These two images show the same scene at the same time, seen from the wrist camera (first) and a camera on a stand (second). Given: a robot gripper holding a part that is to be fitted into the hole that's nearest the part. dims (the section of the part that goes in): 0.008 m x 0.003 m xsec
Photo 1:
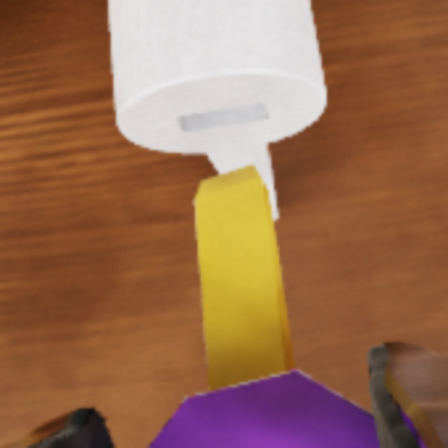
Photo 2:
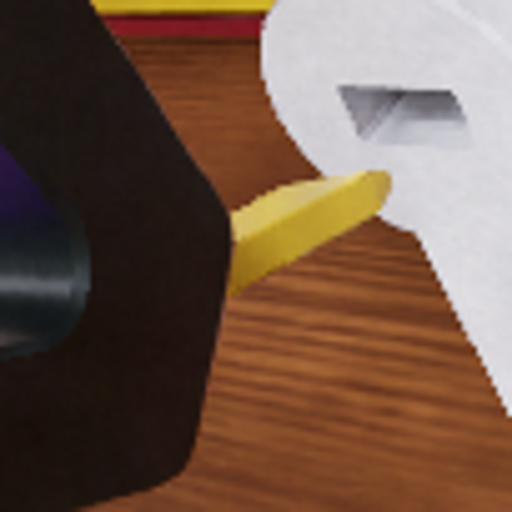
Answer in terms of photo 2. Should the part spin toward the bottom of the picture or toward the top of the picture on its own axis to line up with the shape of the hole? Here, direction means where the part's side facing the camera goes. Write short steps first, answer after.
Across its leading end, its midline runs from (352, 169) to (361, 200)
Matched to the hole, that would run from (354, 169) to (359, 200)
So it's rolled about 12° toward the top of the picture
Final answer: down
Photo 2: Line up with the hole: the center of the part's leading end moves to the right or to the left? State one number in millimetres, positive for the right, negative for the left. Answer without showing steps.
-0.2
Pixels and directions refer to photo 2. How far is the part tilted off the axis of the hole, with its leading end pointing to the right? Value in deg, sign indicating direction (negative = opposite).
15
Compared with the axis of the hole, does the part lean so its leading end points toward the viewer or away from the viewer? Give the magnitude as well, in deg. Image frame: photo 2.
away, 17°
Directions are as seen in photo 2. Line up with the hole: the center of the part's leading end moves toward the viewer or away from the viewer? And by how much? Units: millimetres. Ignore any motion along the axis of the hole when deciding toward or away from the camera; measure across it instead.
toward, 0.3 mm
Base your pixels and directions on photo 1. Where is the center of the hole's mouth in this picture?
(222, 118)
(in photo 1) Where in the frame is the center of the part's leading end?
(229, 174)
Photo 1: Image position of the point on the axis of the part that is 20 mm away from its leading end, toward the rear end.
(246, 328)
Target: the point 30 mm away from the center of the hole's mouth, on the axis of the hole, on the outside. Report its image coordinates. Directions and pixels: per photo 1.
(252, 379)
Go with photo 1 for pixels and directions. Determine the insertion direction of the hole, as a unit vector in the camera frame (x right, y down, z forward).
[-0.09, -0.93, 0.35]
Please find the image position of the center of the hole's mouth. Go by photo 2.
(406, 117)
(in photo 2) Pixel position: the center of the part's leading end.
(357, 184)
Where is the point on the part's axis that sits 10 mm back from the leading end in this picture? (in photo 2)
(267, 233)
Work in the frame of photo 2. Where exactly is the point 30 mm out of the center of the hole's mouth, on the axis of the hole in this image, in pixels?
(166, 420)
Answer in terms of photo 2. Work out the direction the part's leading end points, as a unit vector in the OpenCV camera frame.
[0.67, -0.39, 0.63]
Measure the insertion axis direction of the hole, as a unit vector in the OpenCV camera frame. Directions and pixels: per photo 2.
[0.57, -0.70, 0.42]
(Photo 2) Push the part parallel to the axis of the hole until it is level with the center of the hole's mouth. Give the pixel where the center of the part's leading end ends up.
(407, 121)
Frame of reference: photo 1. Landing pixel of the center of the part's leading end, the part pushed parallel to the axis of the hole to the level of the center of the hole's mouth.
(222, 119)
